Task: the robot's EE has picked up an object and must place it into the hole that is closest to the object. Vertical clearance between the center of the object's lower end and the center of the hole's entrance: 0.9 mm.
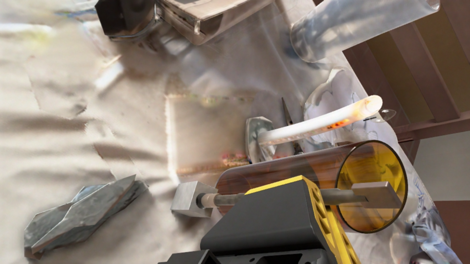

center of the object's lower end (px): (204, 200)
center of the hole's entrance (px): (202, 200)
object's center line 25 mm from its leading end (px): (218, 200)
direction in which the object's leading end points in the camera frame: [-0.58, 0.22, 0.78]
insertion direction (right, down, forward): [-0.58, 0.22, 0.78]
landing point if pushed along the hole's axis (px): (204, 200)
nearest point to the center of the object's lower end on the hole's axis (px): (203, 200)
